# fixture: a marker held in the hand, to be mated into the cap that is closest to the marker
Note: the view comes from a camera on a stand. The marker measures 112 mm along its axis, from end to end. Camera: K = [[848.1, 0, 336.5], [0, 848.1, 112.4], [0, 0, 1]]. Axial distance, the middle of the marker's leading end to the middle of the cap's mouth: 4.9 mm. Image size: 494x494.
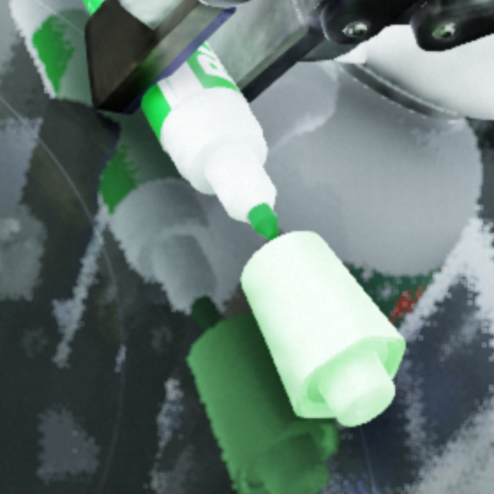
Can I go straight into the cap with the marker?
Yes. It's lined up and straight, so push it straight in.

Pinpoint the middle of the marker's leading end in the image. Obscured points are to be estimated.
(274, 237)

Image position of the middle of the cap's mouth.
(283, 265)

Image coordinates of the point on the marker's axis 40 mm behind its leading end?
(187, 95)

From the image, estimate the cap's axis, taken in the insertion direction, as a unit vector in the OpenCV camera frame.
[0.47, 0.60, -0.65]

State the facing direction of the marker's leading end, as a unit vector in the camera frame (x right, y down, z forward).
[0.47, 0.60, -0.64]

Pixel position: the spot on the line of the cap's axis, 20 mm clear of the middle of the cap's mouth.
(236, 185)

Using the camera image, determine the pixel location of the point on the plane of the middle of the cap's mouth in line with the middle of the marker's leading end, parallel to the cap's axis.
(286, 258)
